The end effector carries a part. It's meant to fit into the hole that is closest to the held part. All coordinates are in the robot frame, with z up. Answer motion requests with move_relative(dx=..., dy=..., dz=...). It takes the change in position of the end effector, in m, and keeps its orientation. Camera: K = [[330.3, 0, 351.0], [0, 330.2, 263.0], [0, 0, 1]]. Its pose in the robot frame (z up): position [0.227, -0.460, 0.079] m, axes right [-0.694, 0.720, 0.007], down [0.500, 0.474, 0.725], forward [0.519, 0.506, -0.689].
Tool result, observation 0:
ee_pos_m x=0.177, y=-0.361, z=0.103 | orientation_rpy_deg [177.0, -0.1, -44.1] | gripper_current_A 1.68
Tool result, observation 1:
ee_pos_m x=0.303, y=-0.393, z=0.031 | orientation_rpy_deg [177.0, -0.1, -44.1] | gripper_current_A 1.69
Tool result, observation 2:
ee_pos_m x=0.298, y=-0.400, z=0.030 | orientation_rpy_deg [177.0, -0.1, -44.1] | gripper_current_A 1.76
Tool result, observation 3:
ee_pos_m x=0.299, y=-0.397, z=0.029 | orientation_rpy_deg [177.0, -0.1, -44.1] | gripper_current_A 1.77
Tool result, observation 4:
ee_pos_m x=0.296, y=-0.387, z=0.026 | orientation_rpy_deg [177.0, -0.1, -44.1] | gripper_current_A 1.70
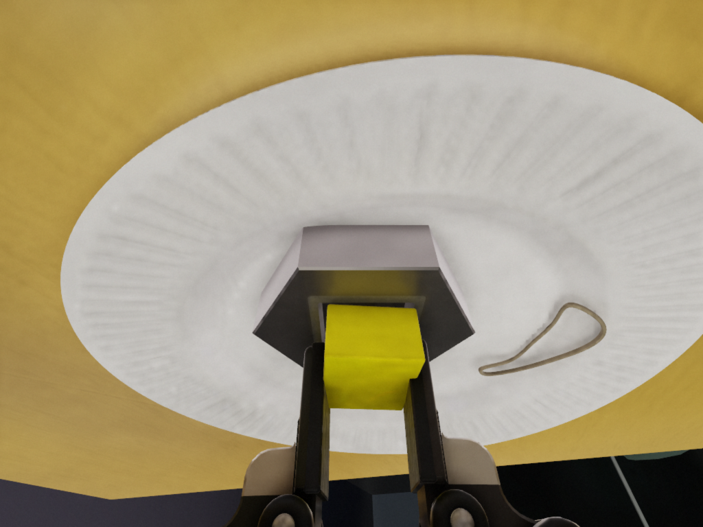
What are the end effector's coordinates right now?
x=0.296, y=-0.387, z=0.026
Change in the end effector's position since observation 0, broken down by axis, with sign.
x=0.119, y=-0.026, z=-0.077
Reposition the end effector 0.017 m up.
move_relative(dx=0.000, dy=0.000, dz=0.017)
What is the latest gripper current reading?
1.70 A
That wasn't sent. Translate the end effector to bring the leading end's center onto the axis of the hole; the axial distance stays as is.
move_relative(dx=0.002, dy=0.001, dz=0.000)
